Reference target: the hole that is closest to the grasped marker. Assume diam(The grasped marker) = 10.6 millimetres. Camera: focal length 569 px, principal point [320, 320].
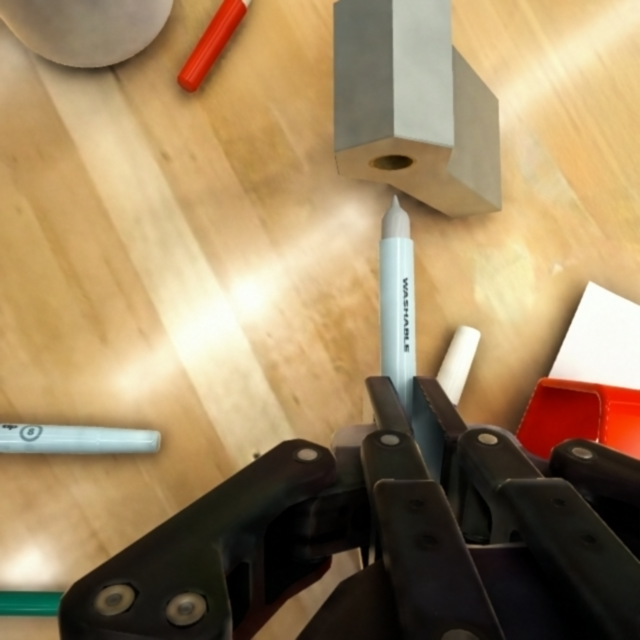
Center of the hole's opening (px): [392, 162]
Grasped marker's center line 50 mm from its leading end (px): [397, 358]
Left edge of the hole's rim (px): [372, 163]
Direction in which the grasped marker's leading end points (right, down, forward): [0.00, -0.99, 0.13]
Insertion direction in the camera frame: [0.00, -1.00, 0.09]
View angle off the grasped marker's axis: 70°
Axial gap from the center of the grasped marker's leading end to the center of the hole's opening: 8.8 mm
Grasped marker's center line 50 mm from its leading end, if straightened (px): [396, 358]
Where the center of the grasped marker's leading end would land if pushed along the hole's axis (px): [394, 167]
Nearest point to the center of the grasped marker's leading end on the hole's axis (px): [392, 191]
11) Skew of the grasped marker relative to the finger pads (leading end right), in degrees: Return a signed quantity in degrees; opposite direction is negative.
0
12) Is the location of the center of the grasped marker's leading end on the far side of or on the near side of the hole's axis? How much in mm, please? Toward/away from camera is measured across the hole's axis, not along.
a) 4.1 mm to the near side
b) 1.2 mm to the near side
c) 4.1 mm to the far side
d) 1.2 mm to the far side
c
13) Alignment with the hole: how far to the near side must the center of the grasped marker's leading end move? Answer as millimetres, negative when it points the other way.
4.1
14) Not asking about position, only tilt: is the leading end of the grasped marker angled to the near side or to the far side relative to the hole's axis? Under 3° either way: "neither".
neither
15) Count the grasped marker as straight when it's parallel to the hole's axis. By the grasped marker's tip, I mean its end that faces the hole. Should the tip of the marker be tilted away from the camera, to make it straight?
No
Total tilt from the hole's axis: 2°
